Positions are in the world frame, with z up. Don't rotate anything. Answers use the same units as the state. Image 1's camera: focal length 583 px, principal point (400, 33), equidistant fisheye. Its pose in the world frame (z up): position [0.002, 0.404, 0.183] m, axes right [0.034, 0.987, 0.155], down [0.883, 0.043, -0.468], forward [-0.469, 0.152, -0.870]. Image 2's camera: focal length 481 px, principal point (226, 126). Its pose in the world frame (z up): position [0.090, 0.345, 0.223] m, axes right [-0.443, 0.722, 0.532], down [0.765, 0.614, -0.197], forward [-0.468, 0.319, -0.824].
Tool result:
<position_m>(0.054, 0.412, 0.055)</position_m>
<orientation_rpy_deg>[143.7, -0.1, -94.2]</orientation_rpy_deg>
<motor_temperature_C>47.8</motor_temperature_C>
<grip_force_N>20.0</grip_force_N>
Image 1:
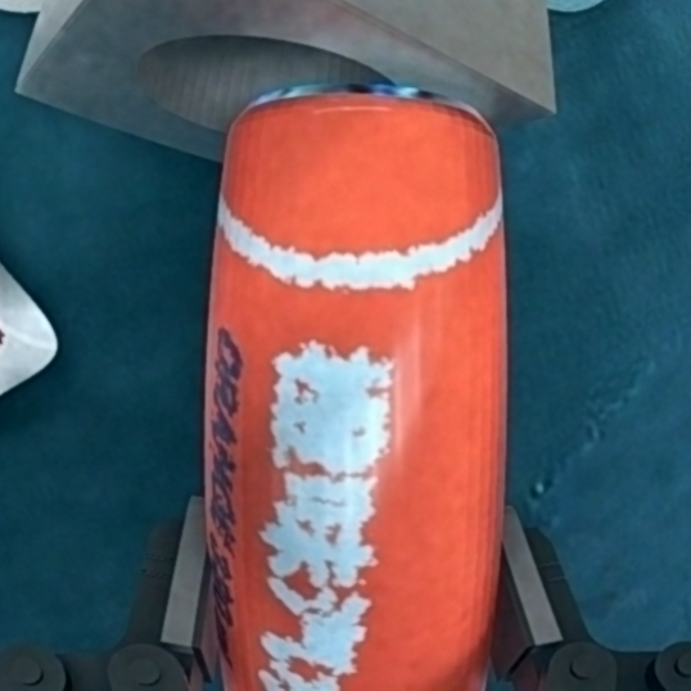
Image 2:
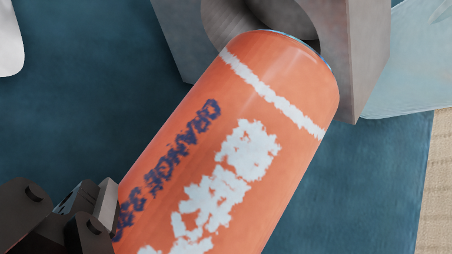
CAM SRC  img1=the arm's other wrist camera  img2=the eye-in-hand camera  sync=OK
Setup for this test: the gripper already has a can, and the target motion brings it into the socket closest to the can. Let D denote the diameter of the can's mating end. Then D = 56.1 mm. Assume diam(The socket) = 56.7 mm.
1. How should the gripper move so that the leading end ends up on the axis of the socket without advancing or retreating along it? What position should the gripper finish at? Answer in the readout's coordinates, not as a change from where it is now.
(0.053, 0.392, 0.055)
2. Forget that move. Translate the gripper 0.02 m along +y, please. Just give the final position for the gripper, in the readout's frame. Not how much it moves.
(0.054, 0.432, 0.055)
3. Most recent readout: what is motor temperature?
47.8 C
